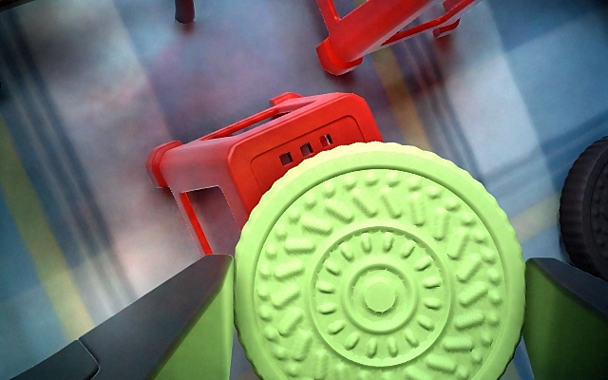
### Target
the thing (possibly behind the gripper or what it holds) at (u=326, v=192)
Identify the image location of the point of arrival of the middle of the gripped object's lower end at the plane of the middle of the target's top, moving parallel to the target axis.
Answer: (346, 280)

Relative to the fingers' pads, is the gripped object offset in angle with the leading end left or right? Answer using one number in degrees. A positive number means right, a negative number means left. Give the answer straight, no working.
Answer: 0

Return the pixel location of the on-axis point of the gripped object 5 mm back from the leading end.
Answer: (378, 292)

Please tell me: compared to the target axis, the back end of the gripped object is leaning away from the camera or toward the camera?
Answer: toward

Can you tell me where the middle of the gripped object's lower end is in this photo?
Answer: (375, 284)

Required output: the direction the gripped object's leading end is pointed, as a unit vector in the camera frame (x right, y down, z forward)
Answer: [0.00, -0.10, 0.99]

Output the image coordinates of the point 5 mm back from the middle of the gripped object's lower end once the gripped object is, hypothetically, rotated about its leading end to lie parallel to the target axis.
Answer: (389, 287)

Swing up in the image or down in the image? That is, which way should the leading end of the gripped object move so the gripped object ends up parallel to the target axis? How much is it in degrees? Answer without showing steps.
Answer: down, 10 degrees

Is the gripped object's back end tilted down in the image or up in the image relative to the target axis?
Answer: down

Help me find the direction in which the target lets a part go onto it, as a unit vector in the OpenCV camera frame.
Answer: [-0.35, 0.05, 0.93]

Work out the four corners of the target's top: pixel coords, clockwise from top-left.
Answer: (216, 147), (362, 84), (425, 233), (288, 307)

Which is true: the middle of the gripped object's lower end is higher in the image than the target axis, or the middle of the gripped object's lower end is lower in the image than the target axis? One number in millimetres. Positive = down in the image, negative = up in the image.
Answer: 14.7

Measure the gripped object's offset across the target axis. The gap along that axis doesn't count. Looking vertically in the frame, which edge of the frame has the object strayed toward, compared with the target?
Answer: The bottom edge

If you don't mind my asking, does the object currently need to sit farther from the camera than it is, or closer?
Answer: closer

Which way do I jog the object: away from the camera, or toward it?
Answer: toward
